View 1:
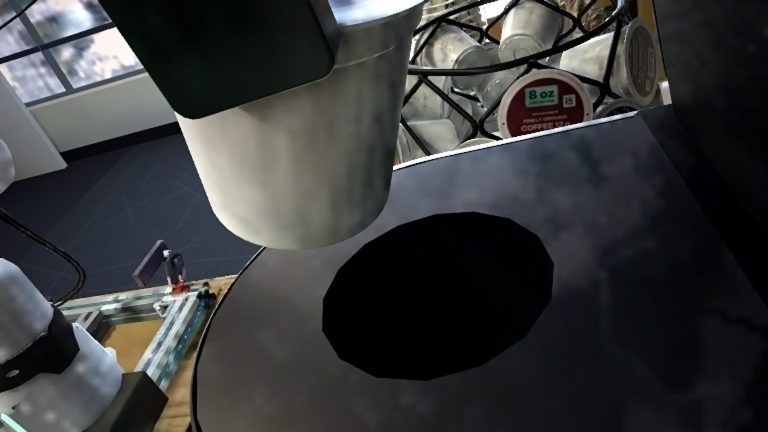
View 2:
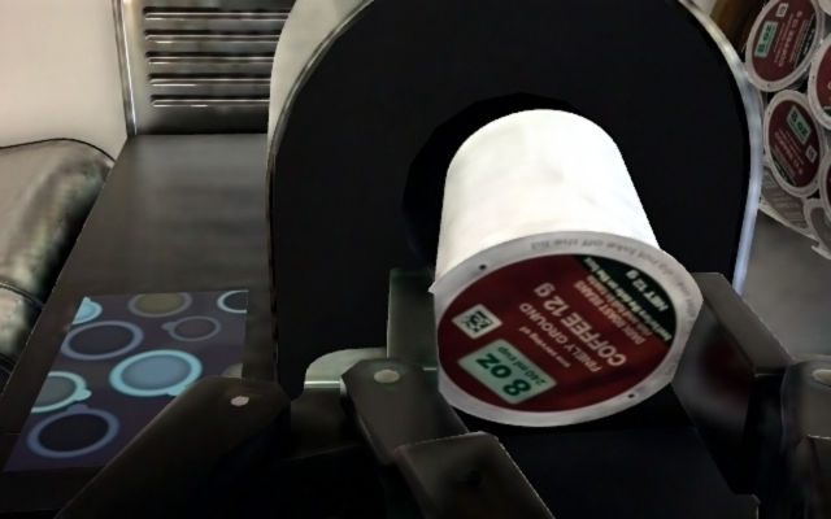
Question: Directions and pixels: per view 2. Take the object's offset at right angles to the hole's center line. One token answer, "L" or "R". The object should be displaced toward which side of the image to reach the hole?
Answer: R
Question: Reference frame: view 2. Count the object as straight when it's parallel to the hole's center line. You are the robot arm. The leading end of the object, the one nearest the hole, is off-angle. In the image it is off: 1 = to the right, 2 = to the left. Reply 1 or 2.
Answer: 1
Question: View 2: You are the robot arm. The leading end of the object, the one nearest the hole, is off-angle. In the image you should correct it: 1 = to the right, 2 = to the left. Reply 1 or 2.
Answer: 2
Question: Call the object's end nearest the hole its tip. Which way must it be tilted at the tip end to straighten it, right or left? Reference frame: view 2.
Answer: left
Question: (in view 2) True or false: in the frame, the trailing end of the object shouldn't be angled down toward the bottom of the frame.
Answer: True
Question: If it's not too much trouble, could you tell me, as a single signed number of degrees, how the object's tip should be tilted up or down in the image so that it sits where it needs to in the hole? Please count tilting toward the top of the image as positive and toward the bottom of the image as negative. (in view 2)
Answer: -19°
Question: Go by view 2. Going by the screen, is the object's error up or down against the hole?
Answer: The error is up on the screen.
